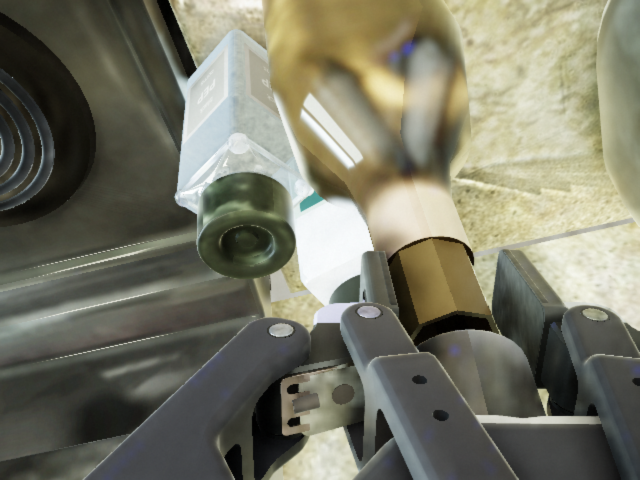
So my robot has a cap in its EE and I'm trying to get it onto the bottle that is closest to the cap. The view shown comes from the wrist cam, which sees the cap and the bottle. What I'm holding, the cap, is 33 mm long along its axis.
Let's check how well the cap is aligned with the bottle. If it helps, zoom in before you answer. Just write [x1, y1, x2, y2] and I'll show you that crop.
[350, 260, 570, 480]
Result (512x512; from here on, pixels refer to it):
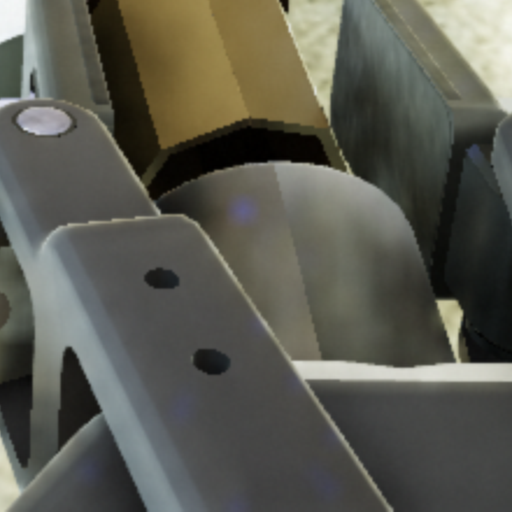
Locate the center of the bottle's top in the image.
(237, 189)
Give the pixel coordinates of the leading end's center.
(258, 255)
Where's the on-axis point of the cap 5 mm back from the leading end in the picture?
(266, 295)
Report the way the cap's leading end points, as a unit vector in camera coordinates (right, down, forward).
[0.01, -0.63, 0.77]
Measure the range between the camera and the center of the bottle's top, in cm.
15.9 cm
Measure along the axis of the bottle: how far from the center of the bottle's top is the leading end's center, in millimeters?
10.8 mm
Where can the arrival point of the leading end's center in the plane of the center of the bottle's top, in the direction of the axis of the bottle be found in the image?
(230, 171)
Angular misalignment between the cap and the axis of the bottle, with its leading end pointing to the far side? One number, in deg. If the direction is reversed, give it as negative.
7
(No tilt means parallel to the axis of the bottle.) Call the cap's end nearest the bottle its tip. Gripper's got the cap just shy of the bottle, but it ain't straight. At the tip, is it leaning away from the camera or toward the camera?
Away
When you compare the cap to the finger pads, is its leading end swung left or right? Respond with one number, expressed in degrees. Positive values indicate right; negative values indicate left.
0
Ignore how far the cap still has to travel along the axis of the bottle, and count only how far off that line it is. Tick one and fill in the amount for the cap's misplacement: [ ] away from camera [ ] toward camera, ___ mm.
Toward camera, 3.9 mm
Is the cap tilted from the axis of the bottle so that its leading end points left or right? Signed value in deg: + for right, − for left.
5
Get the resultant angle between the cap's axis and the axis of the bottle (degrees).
9 degrees
